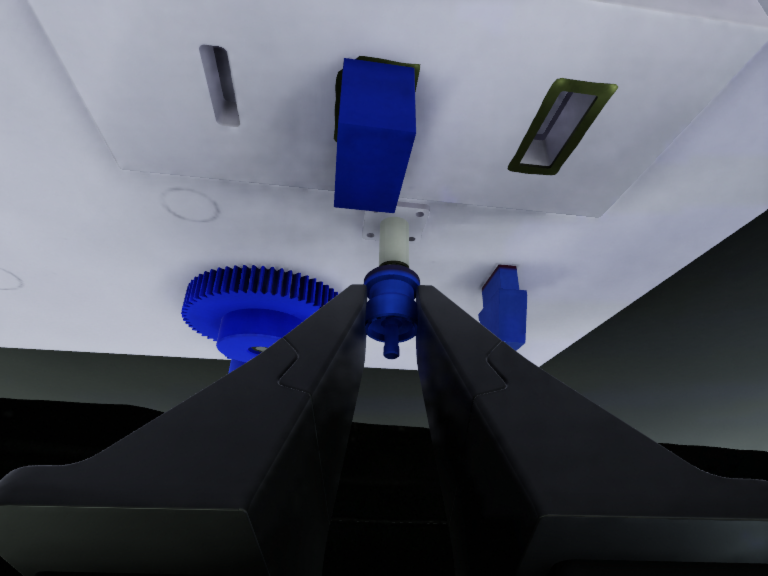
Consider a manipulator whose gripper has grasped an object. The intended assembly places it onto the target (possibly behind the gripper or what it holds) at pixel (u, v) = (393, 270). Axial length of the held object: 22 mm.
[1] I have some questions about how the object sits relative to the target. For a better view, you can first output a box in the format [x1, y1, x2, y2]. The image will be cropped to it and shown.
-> [310, 220, 500, 410]
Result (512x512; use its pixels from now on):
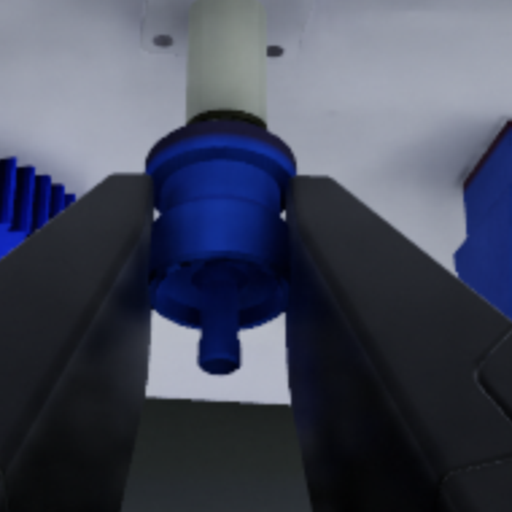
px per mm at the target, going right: 9.8
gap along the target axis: 5.4 mm
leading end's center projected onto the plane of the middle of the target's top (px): x=220, y=116
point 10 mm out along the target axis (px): x=225, y=224

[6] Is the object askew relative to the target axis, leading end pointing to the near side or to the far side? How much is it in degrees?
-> far side, 10°

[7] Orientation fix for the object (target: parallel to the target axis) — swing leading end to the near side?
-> yes
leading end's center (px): x=220, y=163
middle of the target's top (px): x=226, y=135

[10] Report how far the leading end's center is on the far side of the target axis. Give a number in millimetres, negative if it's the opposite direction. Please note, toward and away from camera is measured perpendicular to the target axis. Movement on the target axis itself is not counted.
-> -3.8

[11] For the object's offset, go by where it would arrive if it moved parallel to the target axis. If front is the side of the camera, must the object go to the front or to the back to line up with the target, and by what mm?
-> To the back, 3.8 mm.
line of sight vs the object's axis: 51°
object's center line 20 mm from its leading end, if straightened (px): x=219, y=360
